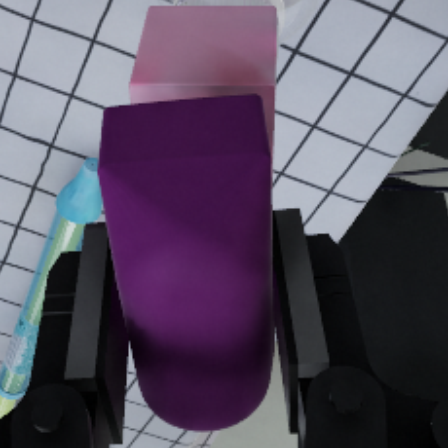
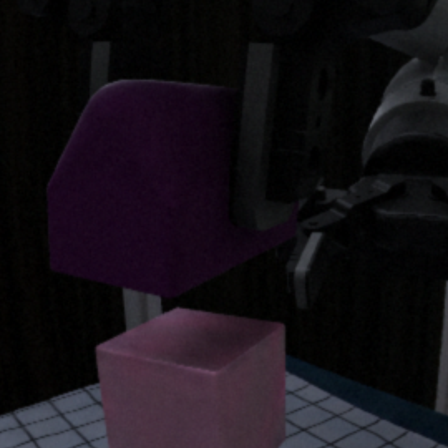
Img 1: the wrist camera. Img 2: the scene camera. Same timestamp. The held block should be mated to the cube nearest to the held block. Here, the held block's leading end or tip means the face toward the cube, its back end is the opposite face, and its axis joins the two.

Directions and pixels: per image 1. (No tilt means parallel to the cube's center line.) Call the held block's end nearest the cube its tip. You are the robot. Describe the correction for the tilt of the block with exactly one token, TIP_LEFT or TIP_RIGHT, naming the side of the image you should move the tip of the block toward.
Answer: TIP_RIGHT
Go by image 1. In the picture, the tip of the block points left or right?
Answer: left
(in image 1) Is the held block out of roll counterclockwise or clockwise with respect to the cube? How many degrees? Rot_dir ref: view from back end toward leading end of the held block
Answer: 2° counterclockwise
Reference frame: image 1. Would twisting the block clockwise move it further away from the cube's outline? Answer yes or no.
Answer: No
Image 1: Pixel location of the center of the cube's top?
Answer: (203, 144)
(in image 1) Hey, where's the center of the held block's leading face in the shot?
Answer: (193, 208)
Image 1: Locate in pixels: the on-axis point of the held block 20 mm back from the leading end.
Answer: (195, 282)
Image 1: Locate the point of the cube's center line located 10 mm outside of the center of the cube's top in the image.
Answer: (200, 173)
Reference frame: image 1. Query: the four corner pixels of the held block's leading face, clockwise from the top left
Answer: (101, 103), (262, 91), (267, 291), (140, 299)
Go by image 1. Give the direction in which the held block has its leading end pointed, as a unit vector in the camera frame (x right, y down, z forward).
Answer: [-0.02, -0.65, 0.76]
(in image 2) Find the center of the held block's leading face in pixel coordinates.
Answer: (187, 249)
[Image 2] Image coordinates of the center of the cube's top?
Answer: (193, 333)
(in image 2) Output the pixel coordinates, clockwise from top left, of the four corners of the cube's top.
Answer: (92, 346), (175, 305), (287, 321), (217, 372)
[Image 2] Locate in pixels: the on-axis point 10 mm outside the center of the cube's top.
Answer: (191, 293)
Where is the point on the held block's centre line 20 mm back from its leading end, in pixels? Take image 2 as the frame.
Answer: (191, 164)
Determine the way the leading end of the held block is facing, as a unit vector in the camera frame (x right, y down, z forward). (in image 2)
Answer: [-0.09, 0.94, 0.34]
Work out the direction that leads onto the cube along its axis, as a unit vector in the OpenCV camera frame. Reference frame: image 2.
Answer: [0.00, 0.96, 0.29]
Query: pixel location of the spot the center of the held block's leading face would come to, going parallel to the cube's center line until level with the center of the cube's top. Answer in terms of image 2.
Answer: (190, 333)
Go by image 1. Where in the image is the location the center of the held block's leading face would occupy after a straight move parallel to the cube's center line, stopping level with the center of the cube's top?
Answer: (200, 145)
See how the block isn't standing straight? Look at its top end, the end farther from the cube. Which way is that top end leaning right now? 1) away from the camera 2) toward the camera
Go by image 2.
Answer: 2
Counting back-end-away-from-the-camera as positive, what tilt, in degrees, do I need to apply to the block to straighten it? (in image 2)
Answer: 4 degrees
